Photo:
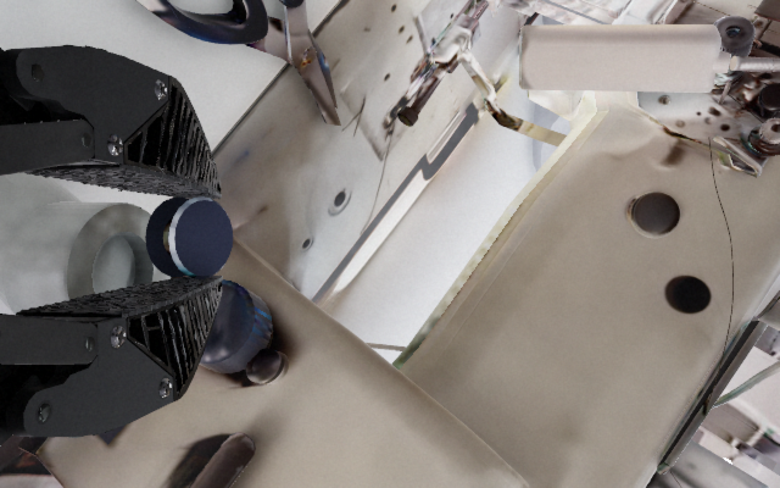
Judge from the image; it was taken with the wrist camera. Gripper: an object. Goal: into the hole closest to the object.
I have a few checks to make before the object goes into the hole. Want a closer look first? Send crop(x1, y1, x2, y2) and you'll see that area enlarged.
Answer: crop(0, 90, 270, 360)
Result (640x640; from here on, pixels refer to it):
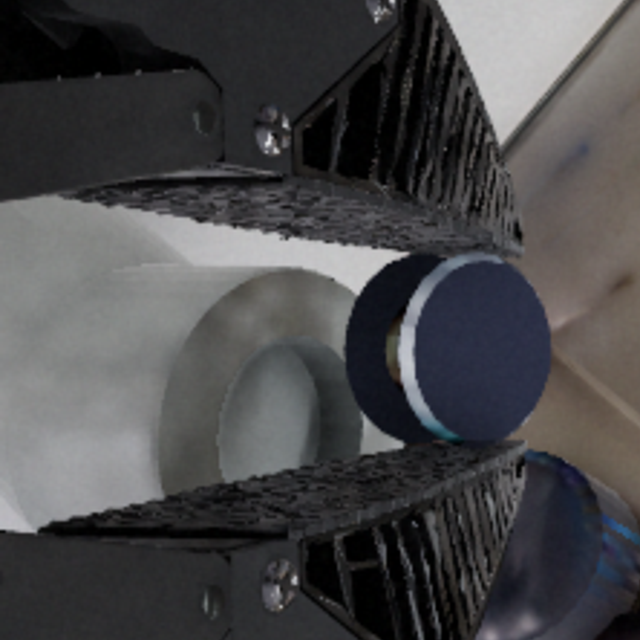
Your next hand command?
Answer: Swing the object's tail end 11° away from the camera, pivoting on its leading end. Shift the object 12.4 mm down in the image and 1.6 mm toward the camera. Then slide it straight in.
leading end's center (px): (418, 348)
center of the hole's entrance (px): (294, 432)
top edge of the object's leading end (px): (425, 254)
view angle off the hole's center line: 46°
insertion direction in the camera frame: [-0.94, -0.03, 0.34]
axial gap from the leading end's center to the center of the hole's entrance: 18.8 mm
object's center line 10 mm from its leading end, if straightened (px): (479, 351)
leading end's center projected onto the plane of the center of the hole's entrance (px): (309, 344)
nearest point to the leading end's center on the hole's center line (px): (404, 440)
